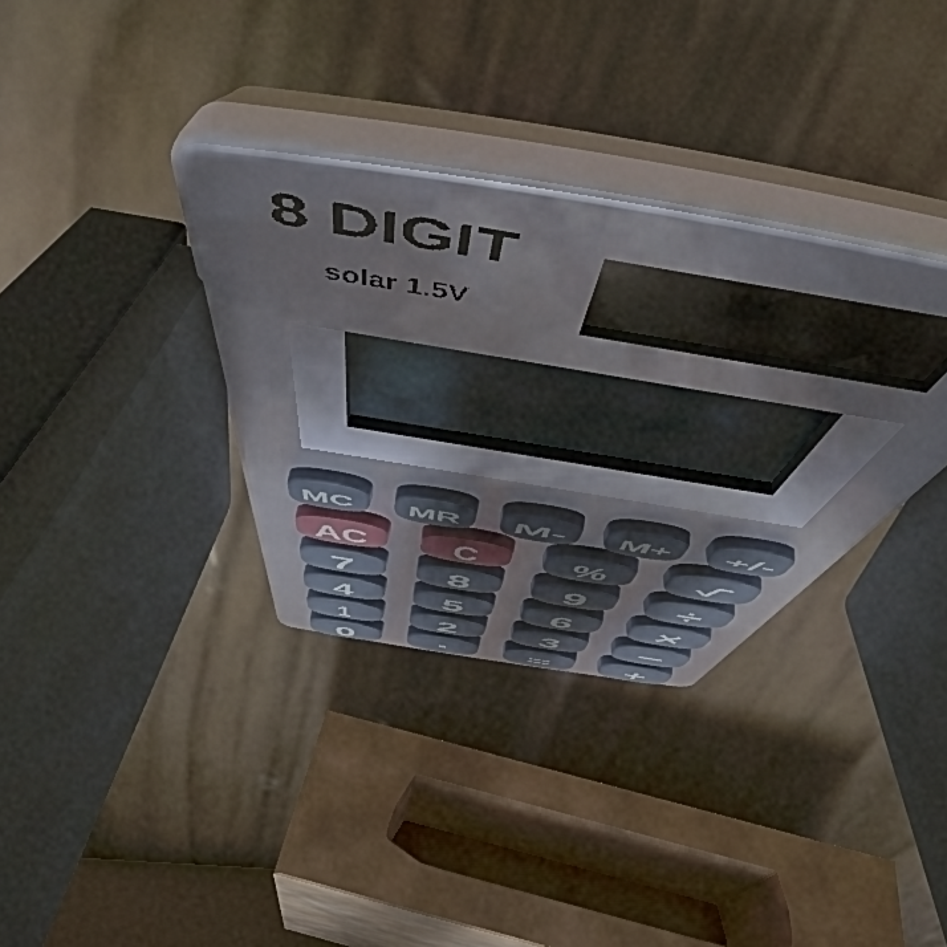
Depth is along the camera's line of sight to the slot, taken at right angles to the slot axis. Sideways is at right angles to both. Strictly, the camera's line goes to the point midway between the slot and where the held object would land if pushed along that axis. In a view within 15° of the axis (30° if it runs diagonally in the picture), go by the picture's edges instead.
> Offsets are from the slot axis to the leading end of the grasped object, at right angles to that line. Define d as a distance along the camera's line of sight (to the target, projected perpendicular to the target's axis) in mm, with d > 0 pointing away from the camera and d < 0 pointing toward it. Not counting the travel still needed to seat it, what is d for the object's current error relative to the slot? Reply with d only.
7.8
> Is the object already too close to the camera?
No
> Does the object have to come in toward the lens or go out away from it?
in
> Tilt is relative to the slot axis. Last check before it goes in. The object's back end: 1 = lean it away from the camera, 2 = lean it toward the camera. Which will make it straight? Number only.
1
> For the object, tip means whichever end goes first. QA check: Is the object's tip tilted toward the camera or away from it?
The tip is tilted 5° away from the camera.
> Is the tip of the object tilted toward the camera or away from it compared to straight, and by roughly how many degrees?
Away from the camera, 5°
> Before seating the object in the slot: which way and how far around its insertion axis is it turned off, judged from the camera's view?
counterclockwise 6°
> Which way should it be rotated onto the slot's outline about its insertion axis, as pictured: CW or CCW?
CW
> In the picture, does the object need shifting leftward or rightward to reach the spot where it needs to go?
It needs shifting rightward.
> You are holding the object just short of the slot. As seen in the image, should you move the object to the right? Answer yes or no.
Yes
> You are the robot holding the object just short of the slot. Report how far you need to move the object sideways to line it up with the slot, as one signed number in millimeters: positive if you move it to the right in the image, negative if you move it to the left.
+26.2 mm
